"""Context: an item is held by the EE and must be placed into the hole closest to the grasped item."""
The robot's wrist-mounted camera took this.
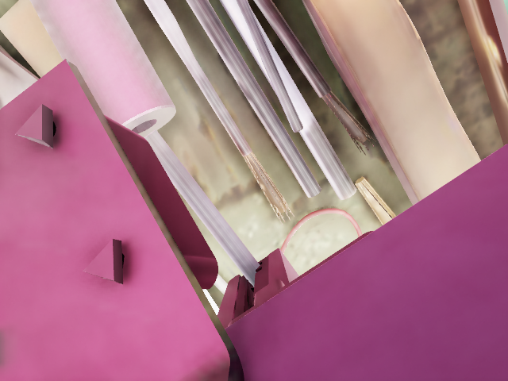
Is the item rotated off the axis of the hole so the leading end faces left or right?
Left
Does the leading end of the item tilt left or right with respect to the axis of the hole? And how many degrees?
9.1° left
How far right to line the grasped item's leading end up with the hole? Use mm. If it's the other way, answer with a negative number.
0.0
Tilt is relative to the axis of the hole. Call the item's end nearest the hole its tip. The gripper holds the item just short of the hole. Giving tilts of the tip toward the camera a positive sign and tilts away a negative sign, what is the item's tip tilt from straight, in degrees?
+17.6°
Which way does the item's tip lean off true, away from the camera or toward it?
Toward
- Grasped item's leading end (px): [147, 135]
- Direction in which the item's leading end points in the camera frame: [-0.58, -0.78, -0.26]
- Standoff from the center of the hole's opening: 2.5 mm
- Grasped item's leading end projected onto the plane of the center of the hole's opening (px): [142, 126]
